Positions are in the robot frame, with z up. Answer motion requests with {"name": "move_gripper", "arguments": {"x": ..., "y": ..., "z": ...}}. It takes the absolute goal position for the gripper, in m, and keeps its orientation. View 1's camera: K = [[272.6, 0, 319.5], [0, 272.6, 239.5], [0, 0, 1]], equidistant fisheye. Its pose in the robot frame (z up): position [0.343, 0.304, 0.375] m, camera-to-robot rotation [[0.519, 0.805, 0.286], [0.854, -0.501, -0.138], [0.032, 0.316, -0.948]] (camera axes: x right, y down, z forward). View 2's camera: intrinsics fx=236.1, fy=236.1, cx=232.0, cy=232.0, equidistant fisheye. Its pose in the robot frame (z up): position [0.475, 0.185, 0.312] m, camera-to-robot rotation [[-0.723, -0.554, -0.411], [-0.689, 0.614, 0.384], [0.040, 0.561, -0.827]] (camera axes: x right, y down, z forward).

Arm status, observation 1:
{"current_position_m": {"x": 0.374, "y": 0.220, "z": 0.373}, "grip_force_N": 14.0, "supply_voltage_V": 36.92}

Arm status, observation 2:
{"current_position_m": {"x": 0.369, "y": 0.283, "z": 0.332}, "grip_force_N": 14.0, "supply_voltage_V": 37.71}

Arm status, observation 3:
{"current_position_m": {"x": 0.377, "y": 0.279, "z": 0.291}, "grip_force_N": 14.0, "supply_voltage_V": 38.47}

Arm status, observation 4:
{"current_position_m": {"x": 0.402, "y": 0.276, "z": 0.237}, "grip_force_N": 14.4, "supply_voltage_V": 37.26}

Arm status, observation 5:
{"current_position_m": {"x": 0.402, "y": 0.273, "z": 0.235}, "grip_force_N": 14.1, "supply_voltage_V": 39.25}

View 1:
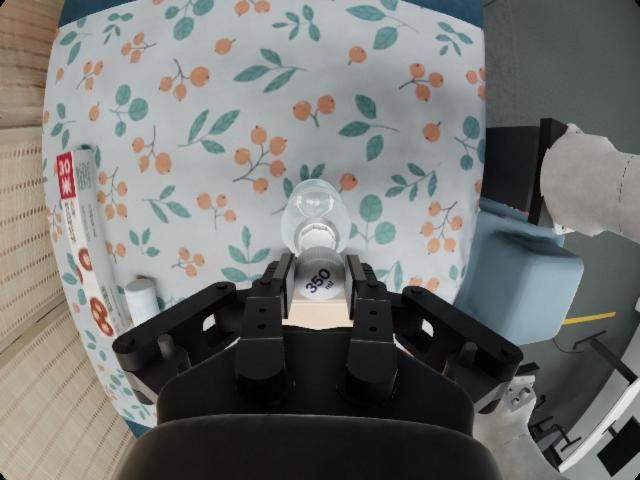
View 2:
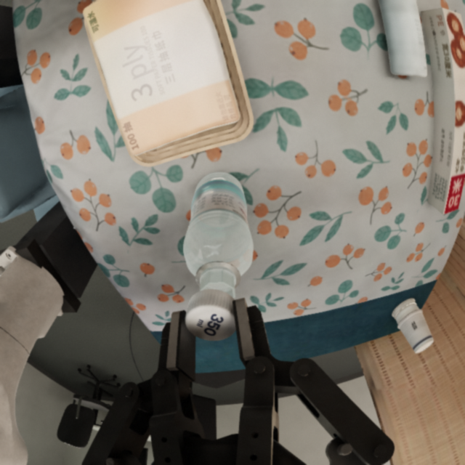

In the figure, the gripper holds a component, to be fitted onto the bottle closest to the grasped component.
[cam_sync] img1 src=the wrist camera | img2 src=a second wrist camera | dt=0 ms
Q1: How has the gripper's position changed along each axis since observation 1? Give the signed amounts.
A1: {"x": 0.028, "y": 0.053, "z": -0.138}
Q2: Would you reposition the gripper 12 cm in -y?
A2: {"name": "move_gripper", "arguments": {"x": 0.402, "y": 0.153, "z": 0.235}}
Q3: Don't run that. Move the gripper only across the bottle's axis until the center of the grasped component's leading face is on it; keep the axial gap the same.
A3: {"name": "move_gripper", "arguments": {"x": 0.395, "y": 0.276, "z": 0.235}}
